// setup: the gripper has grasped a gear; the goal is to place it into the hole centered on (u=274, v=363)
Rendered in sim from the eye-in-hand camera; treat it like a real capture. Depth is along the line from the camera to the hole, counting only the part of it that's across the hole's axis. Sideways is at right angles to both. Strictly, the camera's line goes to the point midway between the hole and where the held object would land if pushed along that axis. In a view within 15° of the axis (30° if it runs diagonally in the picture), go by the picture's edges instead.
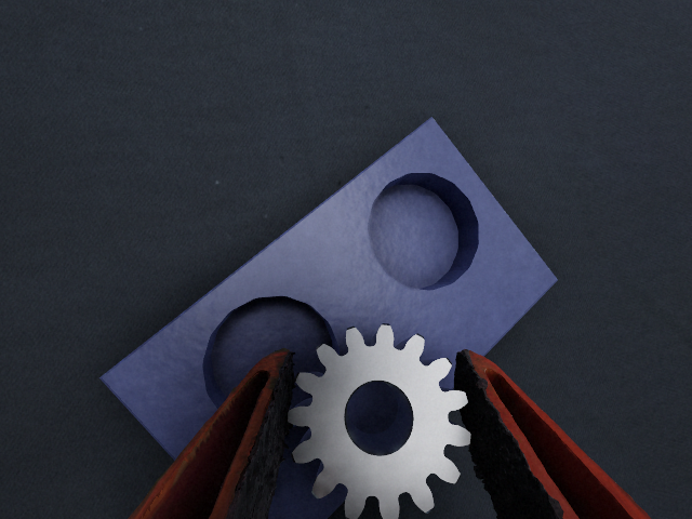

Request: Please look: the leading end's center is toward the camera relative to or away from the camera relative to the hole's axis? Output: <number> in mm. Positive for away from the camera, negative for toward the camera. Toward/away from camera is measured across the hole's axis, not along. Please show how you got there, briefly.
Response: Leading end at (372, 405), hole at (274, 363)
Gap along the axis ≈ 16.1 mm
Pushed straight in, it lands at (359, 389)
Its miss has a component of 64.6 px away from the camera
Scale that way ≈ 2.98 px/mm
Offset = 64.6 / 2.98 = 21.7 mm
Answer: 21.7
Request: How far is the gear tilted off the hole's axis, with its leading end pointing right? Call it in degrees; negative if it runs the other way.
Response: 5
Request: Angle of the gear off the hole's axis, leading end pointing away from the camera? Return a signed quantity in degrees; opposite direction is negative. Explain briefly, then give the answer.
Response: Leading end at (372, 405)
20 mm back along its center line: (377, 414)
If it were straight, that would be at (395, 433)
The difference has a component of 23.9 px toward the camera
At about 4.13 px/mm, that's 23.9 / 4.13 = 5.8 mm
Its back end leans asin(5.8 / 20) = 17° that way, so its leading end points away from the camera
Answer: 17
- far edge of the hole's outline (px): (303, 423)
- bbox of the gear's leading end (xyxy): [301, 333, 443, 486]
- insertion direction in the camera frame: [-0.20, 0.08, 0.98]
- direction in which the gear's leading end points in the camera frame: [0.01, 0.30, 0.95]
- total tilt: 18°
